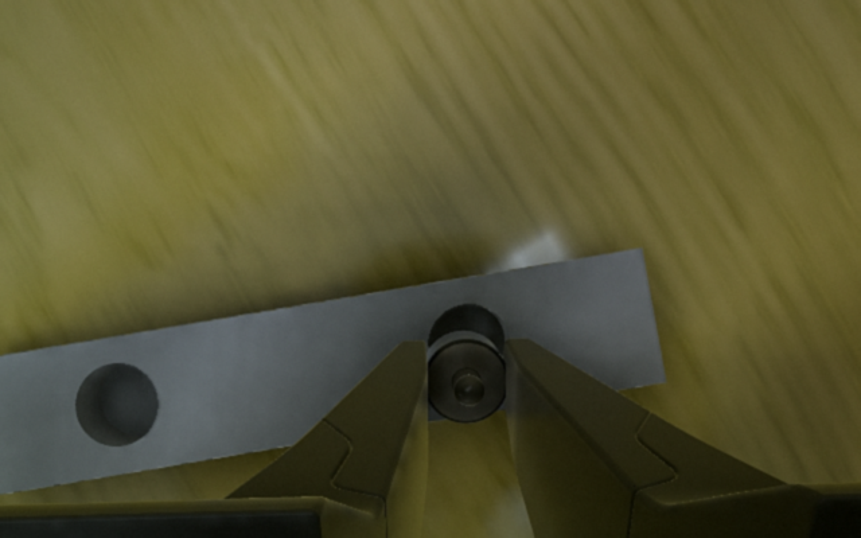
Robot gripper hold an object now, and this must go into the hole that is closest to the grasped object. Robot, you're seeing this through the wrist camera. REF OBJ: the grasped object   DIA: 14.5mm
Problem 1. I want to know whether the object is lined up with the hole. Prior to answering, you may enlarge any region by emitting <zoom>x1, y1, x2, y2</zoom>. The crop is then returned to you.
<zoom>330, 240, 530, 440</zoom>
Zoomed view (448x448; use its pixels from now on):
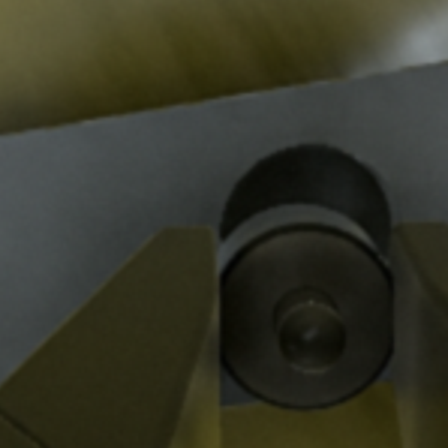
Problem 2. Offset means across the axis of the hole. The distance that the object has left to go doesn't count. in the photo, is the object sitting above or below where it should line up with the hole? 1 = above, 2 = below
2
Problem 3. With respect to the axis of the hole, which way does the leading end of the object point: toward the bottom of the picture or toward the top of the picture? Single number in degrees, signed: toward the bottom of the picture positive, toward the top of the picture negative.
-8
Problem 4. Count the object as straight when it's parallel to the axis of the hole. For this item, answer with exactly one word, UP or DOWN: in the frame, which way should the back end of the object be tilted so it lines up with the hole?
UP
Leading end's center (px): (297, 290)
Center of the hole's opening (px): (312, 237)
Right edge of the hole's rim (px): (404, 237)
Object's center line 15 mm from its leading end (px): (313, 343)
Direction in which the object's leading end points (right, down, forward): [-0.03, -0.09, 1.00]
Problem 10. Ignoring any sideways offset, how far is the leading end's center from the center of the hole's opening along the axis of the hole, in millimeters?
Hard to tell from nearly end-on: probably 0 to 10 mm. A look from the side would settle it.
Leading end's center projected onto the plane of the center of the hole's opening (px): (295, 287)
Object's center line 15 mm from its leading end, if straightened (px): (307, 315)
